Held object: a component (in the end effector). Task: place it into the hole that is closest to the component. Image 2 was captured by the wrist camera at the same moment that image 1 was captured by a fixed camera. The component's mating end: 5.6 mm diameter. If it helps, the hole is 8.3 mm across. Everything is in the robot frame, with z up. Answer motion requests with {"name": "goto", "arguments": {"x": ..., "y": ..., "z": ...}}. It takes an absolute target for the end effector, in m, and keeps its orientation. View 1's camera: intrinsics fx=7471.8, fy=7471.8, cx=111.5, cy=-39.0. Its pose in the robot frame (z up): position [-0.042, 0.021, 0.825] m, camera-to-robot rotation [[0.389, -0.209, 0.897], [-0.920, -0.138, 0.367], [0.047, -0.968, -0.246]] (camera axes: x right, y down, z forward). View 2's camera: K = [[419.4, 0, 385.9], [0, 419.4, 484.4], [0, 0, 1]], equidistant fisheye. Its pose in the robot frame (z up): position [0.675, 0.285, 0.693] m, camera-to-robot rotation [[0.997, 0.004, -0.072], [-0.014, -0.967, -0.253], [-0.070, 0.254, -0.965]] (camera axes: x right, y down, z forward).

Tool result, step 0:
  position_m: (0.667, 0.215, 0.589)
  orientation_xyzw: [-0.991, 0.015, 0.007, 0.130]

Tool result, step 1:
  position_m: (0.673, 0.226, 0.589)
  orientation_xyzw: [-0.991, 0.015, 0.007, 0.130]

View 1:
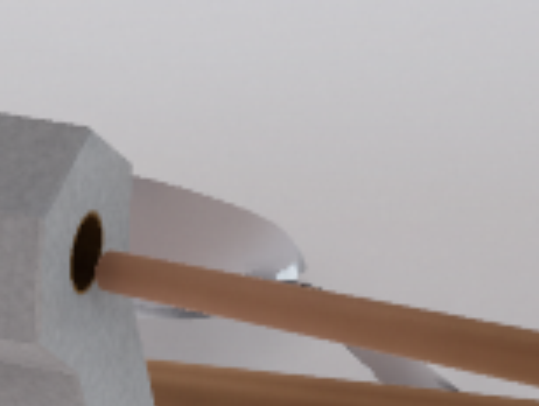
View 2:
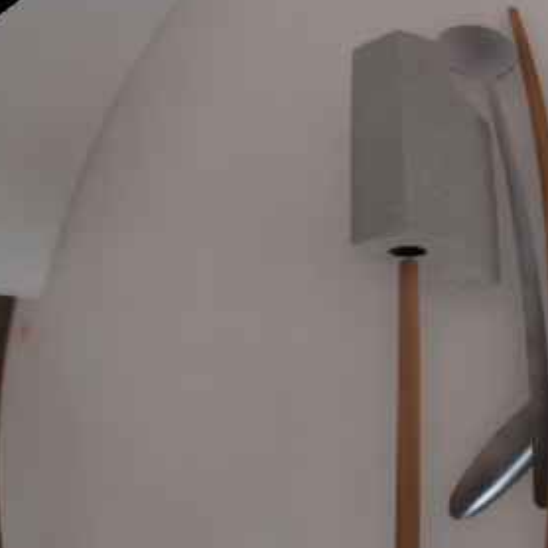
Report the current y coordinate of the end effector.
0.226 m

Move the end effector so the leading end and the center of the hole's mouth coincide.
{"name": "goto", "arguments": {"x": 0.673, "y": 0.228, "z": 0.591}}

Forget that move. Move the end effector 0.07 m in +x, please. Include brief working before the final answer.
Now at (0.673, 0.226, 0.589)
Move by (0.070, 0.000, 0.000)
x: 0.673 + 0.070 = 0.743
y: 0.226 + 0.000 = 0.226
z: 0.589 + 0.000 = 0.589
=> {"name": "goto", "arguments": {"x": 0.743, "y": 0.226, "z": 0.589}}
